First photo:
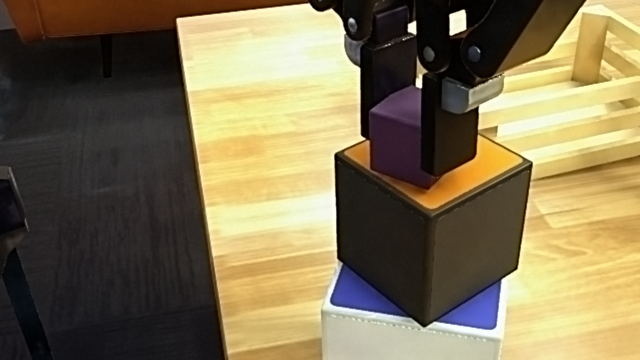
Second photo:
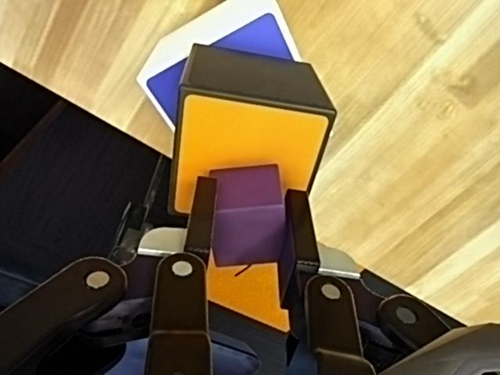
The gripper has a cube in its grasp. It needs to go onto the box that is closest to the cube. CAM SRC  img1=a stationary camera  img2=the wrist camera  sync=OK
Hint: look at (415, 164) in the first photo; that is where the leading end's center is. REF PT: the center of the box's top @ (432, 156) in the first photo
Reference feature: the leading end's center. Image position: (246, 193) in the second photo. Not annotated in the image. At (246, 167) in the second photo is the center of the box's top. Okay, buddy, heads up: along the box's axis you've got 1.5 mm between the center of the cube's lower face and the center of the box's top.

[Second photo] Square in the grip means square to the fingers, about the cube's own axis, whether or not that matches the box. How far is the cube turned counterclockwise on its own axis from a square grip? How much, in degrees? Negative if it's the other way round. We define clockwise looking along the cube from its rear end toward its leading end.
+16

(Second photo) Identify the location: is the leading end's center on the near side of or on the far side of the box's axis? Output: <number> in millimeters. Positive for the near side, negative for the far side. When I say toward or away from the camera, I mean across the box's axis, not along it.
-11

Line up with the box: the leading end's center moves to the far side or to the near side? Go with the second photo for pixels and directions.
Near side

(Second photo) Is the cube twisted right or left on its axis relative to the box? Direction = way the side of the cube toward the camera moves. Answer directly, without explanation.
Left

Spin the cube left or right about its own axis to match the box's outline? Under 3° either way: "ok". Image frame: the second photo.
Right

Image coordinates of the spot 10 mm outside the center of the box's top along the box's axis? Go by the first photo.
(433, 133)

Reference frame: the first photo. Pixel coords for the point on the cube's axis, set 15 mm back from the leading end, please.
(416, 129)

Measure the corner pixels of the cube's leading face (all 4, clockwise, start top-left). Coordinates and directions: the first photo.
(368, 170), (404, 140), (462, 159), (428, 191)

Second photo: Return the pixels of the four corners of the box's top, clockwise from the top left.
(178, 84), (339, 111), (298, 231), (167, 215)

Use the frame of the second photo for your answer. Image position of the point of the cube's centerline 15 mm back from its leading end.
(247, 219)

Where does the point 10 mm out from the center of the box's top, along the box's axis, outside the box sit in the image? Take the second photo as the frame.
(247, 183)

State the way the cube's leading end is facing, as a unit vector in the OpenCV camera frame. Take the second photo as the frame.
[-0.02, -0.57, 0.82]

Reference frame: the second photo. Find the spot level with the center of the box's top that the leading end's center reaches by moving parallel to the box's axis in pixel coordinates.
(246, 191)

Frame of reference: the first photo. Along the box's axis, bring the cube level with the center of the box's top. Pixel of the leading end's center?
(415, 168)
